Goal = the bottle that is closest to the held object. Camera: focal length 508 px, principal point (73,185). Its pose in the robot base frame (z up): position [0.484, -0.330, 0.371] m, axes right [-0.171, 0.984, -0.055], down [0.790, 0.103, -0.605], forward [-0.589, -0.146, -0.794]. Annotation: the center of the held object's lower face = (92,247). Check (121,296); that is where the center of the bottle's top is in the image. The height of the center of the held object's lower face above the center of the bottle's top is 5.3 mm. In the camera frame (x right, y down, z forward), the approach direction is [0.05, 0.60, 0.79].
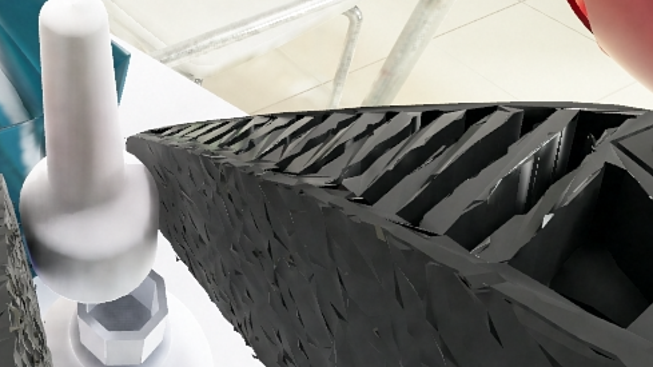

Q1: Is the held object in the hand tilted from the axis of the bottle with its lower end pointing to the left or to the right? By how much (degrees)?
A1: right, 1.1°
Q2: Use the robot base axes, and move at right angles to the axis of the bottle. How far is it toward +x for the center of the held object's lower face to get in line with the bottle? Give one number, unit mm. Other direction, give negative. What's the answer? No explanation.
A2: 5
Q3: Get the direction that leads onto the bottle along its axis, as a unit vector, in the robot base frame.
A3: [0.00, 0.00, -1.00]
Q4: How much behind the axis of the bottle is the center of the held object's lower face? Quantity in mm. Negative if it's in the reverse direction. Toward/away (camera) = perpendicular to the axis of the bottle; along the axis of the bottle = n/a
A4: 6
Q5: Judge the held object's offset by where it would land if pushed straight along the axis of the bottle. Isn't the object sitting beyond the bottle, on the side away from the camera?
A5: Yes
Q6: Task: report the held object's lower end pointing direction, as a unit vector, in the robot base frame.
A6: [-0.01, 0.02, -1.00]
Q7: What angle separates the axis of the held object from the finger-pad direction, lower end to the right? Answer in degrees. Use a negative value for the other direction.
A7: -0.4
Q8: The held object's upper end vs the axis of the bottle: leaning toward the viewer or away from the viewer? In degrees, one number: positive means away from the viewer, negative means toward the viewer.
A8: -0.4
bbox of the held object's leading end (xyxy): [30, 196, 156, 306]
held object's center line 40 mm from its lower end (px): (73,27)
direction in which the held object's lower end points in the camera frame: [0.07, 0.60, 0.80]
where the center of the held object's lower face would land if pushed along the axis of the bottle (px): (93,263)
